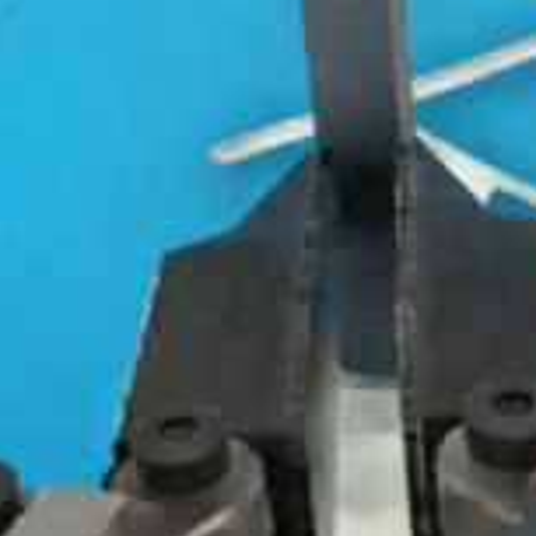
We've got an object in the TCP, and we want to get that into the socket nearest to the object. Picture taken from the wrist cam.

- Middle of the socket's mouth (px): (366, 411)
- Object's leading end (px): (387, 369)
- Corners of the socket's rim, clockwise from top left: (303, 389), (435, 391), (433, 435), (294, 433)
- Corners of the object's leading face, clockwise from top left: (353, 354), (437, 366), (423, 386), (338, 373)
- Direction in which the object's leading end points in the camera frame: [0.11, 0.90, 0.43]
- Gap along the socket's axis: 2.4 mm
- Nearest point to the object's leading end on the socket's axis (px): (365, 393)
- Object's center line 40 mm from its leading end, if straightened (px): (376, 29)
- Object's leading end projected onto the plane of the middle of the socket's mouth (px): (388, 387)

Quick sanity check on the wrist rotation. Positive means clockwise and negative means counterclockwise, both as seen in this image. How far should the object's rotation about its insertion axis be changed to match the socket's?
-19°

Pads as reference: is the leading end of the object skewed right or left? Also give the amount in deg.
Right, 1°

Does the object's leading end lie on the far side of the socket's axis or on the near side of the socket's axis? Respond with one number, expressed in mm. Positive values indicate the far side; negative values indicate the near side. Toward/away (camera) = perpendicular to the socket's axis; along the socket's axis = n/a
4.9

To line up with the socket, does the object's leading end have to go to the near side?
Yes

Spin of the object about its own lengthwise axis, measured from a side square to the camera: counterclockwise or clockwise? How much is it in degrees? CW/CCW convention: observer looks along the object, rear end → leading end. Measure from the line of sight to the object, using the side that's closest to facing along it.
Clockwise, 25°

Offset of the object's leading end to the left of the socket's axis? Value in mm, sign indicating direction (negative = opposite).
-2.6

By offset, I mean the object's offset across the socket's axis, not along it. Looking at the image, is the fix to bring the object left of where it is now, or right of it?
The fix is to bring it left.

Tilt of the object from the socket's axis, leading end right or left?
Right

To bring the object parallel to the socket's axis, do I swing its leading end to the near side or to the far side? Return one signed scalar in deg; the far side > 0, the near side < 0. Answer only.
-1

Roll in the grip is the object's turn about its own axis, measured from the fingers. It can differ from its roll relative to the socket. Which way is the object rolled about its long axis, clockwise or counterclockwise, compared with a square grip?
Clockwise
